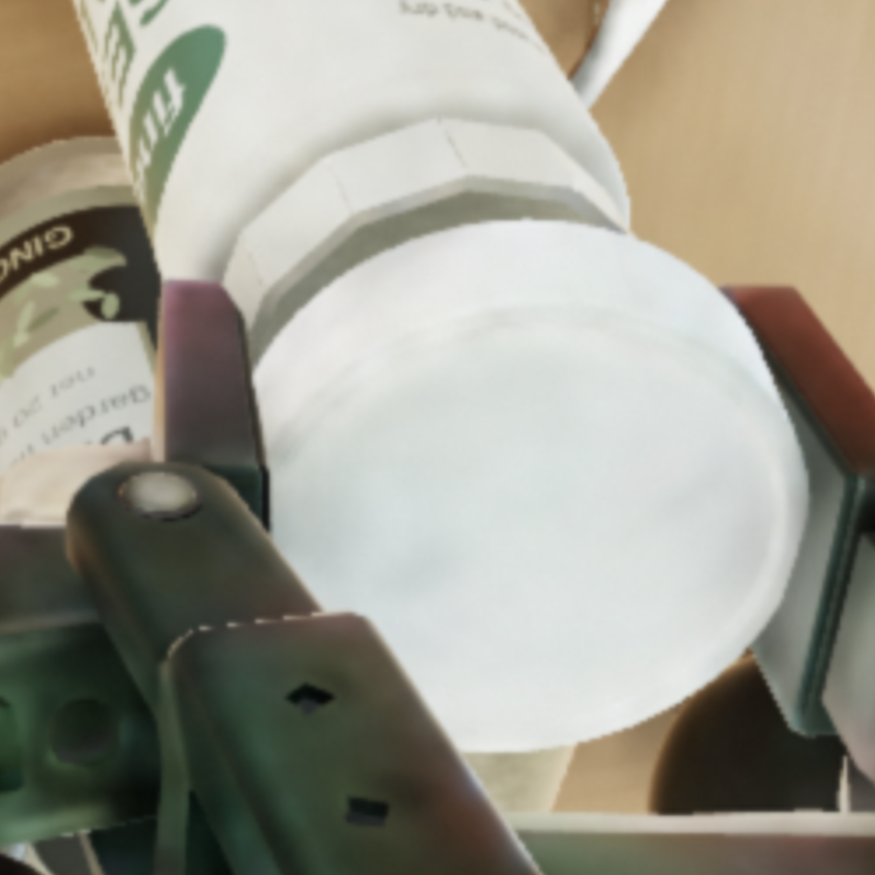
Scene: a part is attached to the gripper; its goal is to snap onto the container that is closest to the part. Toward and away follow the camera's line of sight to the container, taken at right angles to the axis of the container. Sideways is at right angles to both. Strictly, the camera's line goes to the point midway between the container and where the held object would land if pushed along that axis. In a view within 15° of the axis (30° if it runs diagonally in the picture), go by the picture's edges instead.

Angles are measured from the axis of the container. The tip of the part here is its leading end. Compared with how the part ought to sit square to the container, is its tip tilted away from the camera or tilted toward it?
Away from the camera
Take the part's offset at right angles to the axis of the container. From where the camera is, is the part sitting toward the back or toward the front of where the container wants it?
front
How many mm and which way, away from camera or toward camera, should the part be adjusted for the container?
0.7 mm away from the camera.
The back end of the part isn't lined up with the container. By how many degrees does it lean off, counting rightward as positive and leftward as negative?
-7°
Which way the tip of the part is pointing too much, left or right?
It points too much to the right.
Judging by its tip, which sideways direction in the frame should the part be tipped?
Left
